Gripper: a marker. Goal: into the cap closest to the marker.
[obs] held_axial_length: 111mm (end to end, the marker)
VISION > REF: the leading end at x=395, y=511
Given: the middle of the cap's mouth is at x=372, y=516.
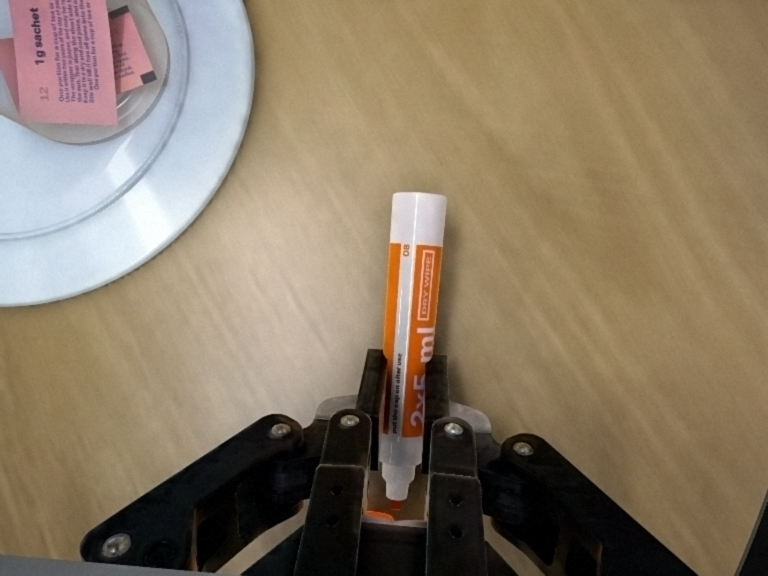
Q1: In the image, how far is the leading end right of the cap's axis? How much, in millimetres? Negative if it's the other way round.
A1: +7.9
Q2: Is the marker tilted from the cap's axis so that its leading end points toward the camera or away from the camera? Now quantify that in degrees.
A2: 12 deg away
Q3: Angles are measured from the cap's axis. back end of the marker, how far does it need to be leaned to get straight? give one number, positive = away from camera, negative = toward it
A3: +12°
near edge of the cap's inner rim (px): x=371, y=520
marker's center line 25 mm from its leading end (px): x=400, y=441
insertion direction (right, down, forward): [-0.08, 0.98, -0.15]
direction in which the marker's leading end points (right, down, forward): [-0.08, 1.00, 0.05]
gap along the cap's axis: 1.7 mm
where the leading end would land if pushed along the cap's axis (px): x=394, y=516
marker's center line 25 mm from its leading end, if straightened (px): x=400, y=438
